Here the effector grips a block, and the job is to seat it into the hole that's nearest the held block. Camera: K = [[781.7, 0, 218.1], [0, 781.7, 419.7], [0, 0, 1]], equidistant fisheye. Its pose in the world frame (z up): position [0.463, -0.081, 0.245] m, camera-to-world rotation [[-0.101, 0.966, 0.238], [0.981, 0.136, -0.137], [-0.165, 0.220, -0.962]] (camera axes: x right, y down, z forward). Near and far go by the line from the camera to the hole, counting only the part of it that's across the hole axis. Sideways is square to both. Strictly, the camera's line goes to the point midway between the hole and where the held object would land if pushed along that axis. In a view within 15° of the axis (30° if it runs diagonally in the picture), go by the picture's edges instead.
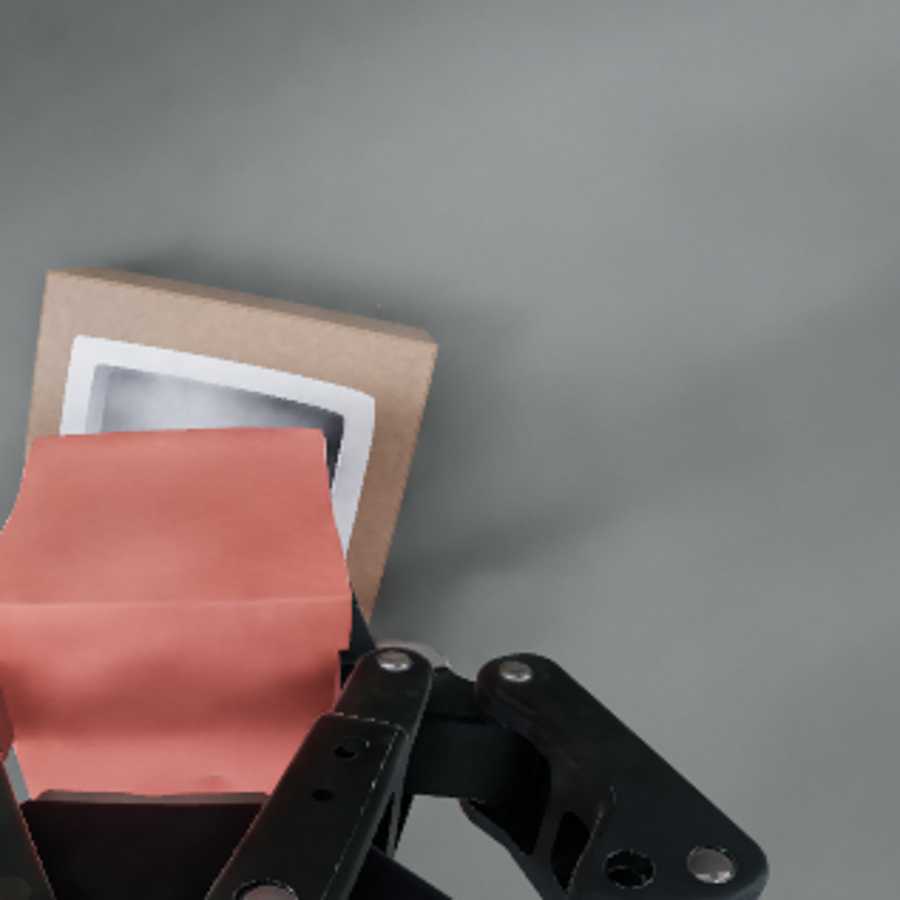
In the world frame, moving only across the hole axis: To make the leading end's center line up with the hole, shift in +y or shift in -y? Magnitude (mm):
-y, 1 mm

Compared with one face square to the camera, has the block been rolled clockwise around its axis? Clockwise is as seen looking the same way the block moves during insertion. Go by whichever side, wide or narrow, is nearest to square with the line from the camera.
no

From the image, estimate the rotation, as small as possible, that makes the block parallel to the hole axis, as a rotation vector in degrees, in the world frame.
[12, -12, 0]

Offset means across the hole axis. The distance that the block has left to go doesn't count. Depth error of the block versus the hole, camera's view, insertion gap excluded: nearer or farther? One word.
farther

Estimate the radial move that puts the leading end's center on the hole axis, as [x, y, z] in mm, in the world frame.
[-3.6, -0.8, 0.0]

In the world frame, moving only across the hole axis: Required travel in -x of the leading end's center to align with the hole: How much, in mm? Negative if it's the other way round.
4

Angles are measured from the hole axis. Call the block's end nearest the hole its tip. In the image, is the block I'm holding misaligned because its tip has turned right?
No

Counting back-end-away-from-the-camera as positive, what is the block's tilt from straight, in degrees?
7 degrees

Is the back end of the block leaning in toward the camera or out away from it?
away

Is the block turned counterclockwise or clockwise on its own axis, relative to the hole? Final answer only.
counterclockwise

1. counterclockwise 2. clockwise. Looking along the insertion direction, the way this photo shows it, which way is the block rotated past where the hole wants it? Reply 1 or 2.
1

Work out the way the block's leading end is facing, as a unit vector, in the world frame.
[-0.21, -0.21, -0.96]

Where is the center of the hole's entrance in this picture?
(199, 501)

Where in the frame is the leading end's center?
(185, 543)

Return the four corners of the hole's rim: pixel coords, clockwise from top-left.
(93, 359), (352, 412), (300, 633), (66, 577)

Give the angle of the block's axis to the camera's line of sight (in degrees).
35 deg

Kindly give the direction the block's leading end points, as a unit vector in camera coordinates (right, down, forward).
[-0.02, -0.44, 0.90]

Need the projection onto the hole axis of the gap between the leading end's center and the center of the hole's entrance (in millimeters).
20 mm

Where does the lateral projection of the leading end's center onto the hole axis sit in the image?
(183, 529)

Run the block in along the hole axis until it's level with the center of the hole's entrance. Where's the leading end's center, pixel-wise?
(201, 514)
